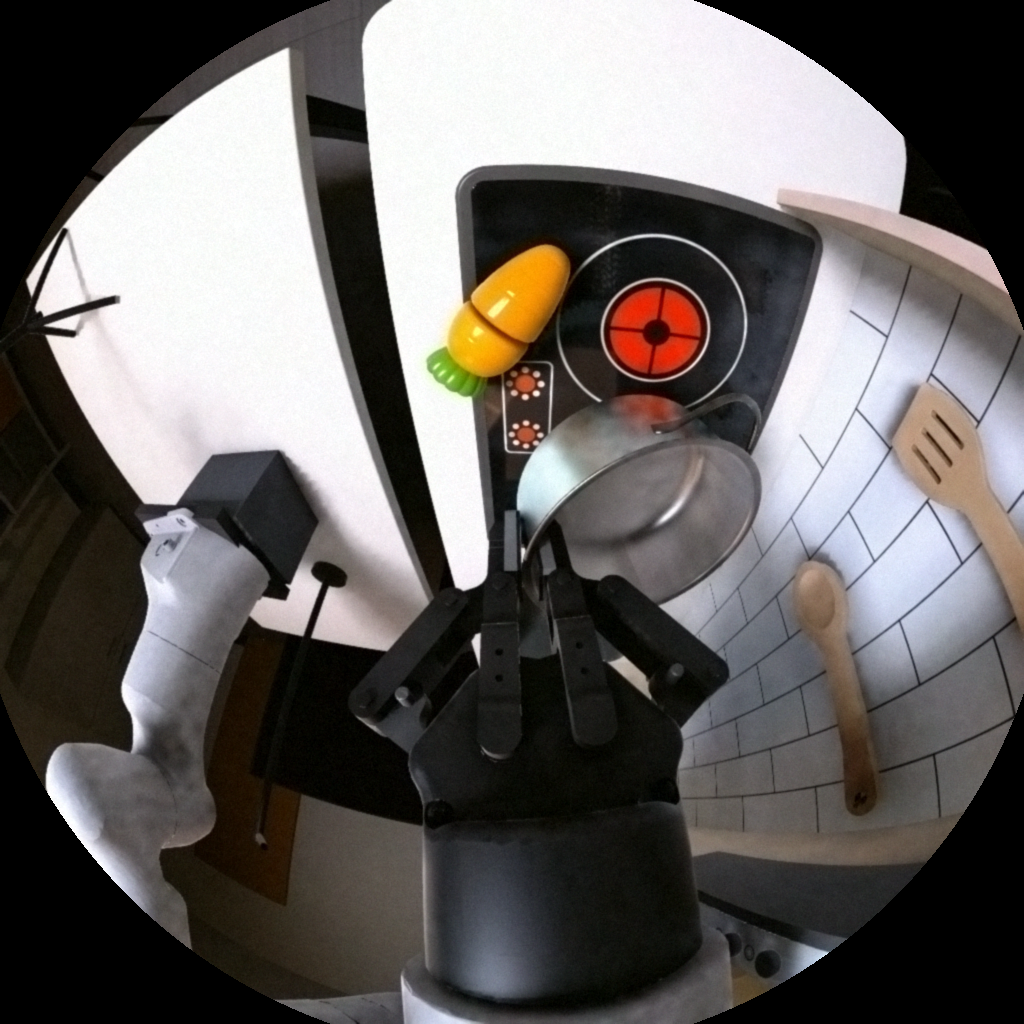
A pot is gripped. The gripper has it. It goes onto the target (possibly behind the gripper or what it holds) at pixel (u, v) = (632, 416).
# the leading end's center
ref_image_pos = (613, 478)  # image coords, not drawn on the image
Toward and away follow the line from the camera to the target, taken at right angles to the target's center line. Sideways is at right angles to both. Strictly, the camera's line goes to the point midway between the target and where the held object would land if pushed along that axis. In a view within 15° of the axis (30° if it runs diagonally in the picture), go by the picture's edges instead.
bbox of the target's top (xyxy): [469, 181, 818, 549]
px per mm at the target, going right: 1.6
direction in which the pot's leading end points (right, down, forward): [-0.17, -0.69, 0.70]
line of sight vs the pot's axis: 46 degrees
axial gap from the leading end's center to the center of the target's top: 42 mm
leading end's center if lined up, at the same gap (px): (646, 462)
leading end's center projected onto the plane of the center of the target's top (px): (604, 432)
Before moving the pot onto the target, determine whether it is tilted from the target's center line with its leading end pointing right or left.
left
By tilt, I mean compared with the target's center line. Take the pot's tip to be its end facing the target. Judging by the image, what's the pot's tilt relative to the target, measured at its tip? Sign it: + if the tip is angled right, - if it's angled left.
-14°
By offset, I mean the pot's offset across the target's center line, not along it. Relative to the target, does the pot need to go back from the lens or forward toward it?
Forward toward the lens, 6 mm.
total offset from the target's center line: 20 mm
